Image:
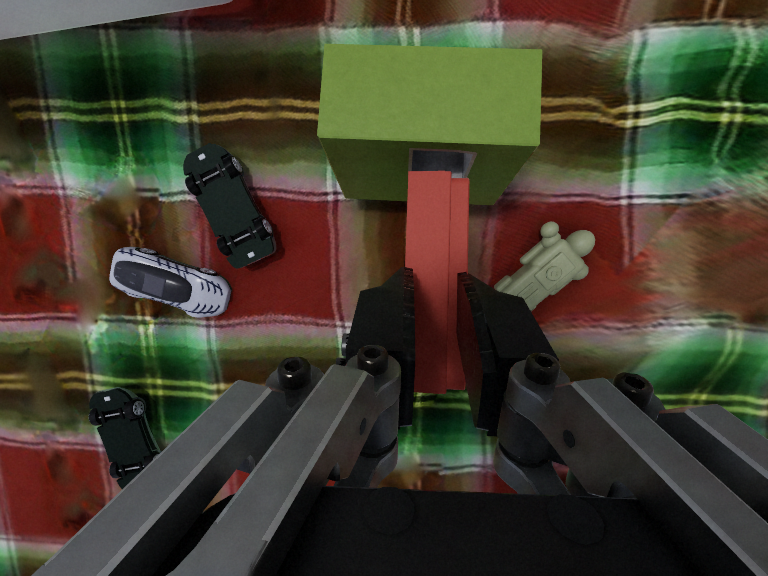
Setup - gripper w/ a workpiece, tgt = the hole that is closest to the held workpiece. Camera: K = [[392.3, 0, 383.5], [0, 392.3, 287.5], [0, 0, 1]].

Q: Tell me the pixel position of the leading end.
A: (439, 184)

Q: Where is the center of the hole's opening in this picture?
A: (439, 166)

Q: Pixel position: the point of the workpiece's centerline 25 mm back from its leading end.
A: (436, 258)

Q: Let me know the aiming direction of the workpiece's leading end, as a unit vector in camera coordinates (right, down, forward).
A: [0.04, -0.99, 0.10]

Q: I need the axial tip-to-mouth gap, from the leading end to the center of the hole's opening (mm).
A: 10.6

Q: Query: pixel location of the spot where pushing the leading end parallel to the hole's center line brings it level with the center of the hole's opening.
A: (440, 154)

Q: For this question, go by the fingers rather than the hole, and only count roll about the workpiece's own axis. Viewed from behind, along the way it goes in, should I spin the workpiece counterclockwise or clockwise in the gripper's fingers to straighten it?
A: clockwise

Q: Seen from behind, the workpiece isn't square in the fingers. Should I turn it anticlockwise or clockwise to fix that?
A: clockwise

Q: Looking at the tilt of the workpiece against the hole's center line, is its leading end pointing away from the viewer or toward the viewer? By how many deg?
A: 0 deg

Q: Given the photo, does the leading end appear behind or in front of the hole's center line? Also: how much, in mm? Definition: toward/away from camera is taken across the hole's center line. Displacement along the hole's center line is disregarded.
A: 10.0 mm in front

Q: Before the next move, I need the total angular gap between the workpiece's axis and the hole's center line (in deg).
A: 1
